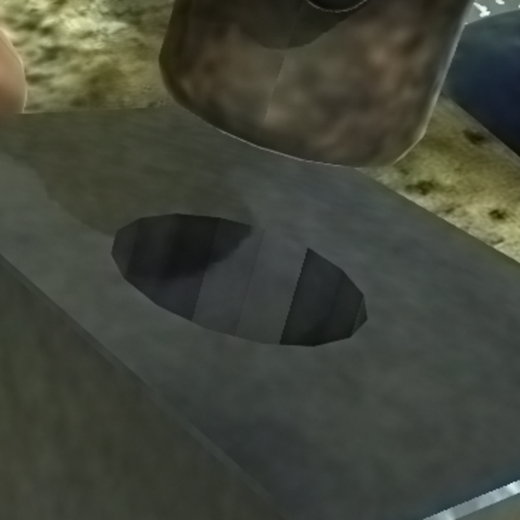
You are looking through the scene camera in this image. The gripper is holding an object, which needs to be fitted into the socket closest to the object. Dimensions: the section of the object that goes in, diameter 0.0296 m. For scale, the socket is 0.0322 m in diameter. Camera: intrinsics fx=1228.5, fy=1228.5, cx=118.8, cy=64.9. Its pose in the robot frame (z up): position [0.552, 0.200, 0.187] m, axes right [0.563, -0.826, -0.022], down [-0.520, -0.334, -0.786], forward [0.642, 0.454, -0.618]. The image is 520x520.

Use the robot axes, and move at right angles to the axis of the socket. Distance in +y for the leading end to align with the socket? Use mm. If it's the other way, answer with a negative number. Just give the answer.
4
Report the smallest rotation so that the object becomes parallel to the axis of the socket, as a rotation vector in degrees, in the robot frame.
[-1, -2, 1]
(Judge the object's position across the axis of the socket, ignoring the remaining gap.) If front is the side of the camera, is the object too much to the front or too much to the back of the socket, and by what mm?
Too much to the front, 11 mm.
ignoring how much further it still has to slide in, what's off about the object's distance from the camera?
it's too close
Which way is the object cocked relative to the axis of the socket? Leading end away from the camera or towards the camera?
towards
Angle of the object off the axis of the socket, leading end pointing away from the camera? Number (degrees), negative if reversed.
-2
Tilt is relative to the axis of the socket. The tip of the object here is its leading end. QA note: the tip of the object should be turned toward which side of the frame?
Right
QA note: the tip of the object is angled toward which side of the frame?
Left
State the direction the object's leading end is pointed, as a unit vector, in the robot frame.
[-0.46, 0.03, -0.89]
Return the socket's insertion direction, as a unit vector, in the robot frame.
[-0.43, 0.00, -0.90]
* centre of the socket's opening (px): [239, 274]
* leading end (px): [279, 123]
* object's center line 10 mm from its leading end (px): [307, 38]
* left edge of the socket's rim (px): [112, 235]
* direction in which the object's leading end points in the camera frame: [-0.26, 0.93, 0.27]
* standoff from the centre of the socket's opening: 24 mm
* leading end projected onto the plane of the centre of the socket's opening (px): [226, 312]
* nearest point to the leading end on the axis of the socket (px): [289, 97]
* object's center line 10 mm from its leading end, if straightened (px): [303, 37]
